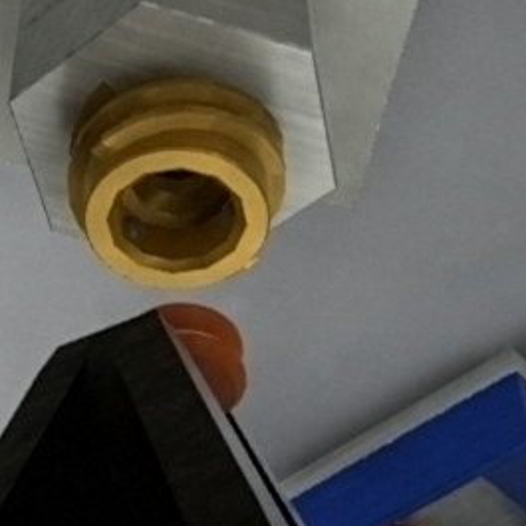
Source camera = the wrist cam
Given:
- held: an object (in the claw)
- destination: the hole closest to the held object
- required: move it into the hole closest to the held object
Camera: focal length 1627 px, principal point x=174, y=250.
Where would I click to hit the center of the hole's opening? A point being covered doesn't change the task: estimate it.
x=176, y=221

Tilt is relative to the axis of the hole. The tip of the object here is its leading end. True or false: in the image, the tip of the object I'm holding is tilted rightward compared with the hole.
False

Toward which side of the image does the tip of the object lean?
Left

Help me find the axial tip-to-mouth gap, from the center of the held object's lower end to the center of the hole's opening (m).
0.023 m

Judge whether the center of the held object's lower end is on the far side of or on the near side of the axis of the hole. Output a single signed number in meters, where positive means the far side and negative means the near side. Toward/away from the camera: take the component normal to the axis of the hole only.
-0.005

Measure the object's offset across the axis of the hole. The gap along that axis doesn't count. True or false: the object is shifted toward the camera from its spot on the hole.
True

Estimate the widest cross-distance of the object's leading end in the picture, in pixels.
127 px

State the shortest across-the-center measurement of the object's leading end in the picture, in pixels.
91 px

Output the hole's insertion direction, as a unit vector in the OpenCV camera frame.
[0.00, -0.67, 0.74]

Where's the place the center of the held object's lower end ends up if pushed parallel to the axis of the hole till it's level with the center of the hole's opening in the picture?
x=177, y=185

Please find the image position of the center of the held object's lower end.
x=178, y=341

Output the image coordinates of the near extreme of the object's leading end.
x=177, y=293
